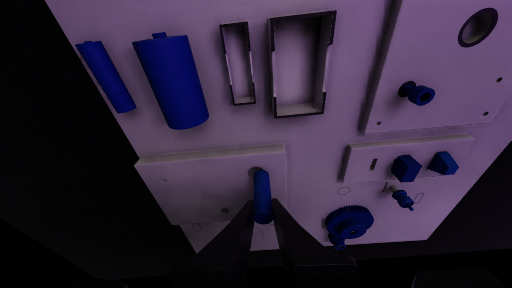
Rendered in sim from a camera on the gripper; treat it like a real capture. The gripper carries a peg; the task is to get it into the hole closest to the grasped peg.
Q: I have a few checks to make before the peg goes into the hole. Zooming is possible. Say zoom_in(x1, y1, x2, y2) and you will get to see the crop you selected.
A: zoom_in(210, 130, 310, 230)
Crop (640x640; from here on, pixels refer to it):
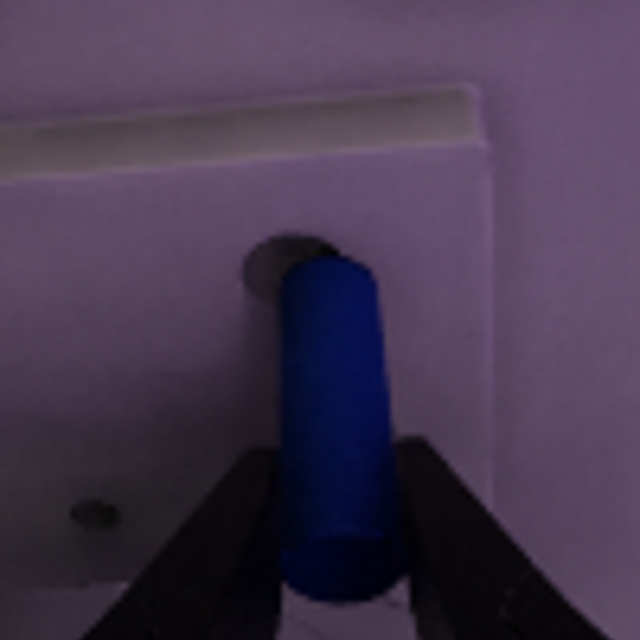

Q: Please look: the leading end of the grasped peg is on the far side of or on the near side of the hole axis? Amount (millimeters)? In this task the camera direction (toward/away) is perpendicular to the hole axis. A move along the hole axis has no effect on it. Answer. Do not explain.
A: far side, 2 mm

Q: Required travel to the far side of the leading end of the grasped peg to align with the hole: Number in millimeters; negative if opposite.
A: -2

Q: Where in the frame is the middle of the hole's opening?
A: [293, 274]

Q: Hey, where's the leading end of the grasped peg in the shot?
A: [327, 289]

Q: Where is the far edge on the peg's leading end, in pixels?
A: [328, 325]

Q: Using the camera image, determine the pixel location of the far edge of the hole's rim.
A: [295, 312]

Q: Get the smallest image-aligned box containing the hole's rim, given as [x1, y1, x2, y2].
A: [242, 234, 345, 311]

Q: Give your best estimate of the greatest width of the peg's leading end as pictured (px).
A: 101 px

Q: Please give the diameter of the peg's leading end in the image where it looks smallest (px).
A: 73 px

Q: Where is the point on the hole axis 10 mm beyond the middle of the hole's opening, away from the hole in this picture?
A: [294, 320]

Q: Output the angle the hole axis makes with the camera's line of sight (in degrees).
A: 44 degrees

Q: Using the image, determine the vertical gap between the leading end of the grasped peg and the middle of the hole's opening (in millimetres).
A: 2 mm

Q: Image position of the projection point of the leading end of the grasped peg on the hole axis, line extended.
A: [293, 281]

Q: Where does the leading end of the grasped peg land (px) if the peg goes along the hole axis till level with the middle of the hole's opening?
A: [327, 282]
